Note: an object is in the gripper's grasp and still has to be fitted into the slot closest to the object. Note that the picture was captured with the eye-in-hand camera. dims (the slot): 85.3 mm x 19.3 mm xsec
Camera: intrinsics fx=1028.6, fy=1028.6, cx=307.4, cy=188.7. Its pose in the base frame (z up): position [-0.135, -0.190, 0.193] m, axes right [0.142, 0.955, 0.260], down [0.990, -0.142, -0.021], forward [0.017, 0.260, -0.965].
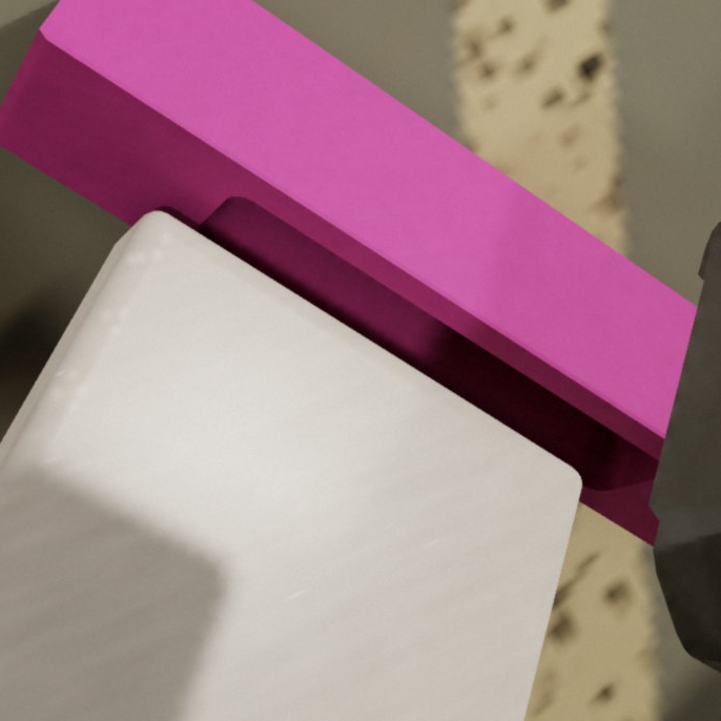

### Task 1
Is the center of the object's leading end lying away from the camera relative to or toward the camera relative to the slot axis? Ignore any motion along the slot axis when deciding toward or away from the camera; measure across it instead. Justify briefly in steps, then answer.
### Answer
Leading end at (358,355), slot at (434,357)
Gap along the axis ≈ 3.0 mm
Pushed straight in, it lands at (364,339)
Its miss has a component of 6.8 px away from the camera
Scale that way ≈ 3.04 px/mm
Offset = 6.8 / 3.04 = 2.2 mm
Final answer: away
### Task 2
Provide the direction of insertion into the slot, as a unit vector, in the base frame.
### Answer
[-0.68, 0.57, -0.46]
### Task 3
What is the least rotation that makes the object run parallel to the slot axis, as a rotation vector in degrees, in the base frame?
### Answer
[-3, -4, 0]
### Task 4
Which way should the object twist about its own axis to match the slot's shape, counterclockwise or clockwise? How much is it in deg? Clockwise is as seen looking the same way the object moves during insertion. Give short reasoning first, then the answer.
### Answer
Across its leading end, its midline runs from (138,218) to (555,477)
Matched to the slot, that would run from (137,219) to (557,477)
So it's rolled about 1° clockwise
Final answer: counterclockwise, 1°
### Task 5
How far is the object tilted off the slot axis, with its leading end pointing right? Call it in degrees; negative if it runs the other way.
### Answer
2
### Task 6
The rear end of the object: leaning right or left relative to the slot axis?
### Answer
left
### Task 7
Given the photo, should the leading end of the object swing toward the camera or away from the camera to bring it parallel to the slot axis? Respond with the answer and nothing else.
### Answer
away
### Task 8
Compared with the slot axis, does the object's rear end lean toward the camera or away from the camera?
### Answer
away
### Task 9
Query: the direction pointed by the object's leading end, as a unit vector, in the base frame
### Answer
[-0.71, 0.59, -0.38]
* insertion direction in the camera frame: [0.33, -0.74, 0.58]
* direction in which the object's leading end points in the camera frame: [0.37, -0.78, 0.51]
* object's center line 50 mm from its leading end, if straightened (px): (243,671)
